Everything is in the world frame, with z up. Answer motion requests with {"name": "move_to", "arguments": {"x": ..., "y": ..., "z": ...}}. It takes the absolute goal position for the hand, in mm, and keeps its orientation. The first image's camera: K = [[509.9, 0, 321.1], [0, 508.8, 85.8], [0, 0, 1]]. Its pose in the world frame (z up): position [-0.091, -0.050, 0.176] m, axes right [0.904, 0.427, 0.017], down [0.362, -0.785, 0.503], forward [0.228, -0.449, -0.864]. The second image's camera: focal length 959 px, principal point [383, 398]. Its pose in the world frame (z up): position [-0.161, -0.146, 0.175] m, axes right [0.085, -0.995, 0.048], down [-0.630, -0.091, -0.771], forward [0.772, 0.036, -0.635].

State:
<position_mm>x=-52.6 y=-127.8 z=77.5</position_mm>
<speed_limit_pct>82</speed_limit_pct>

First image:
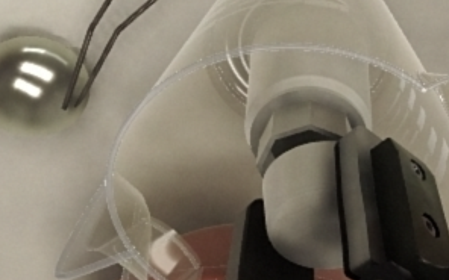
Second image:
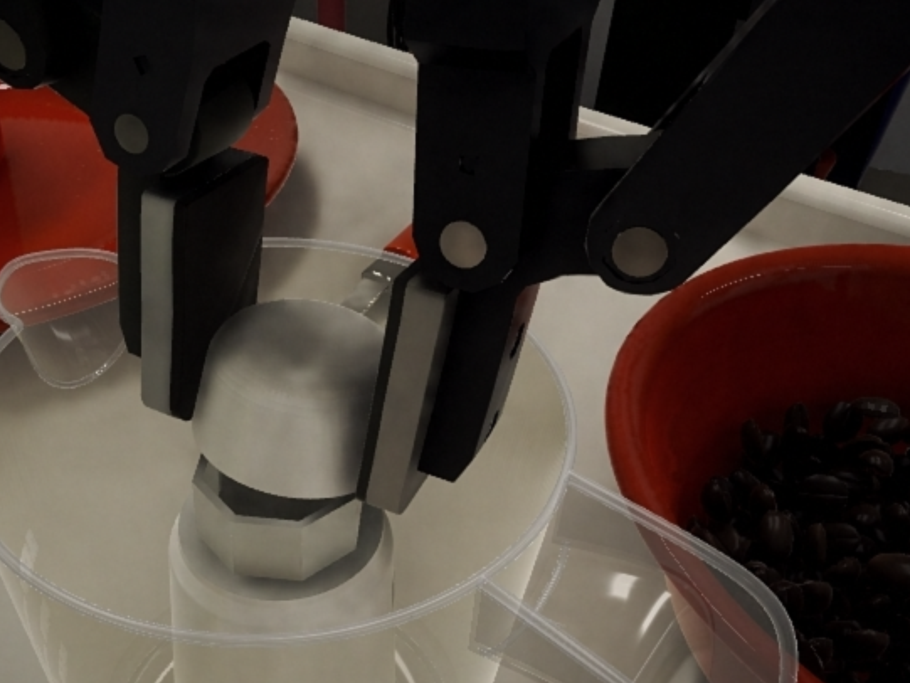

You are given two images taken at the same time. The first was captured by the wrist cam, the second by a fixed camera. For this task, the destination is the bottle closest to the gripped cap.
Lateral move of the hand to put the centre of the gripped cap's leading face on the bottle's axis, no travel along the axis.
{"name": "move_to", "arguments": {"x": -58.4, "y": -125.9, "z": 77.5}}
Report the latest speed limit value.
82%
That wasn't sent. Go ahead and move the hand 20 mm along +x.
{"name": "move_to", "arguments": {"x": -32.6, "y": -127.8, "z": 77.5}}
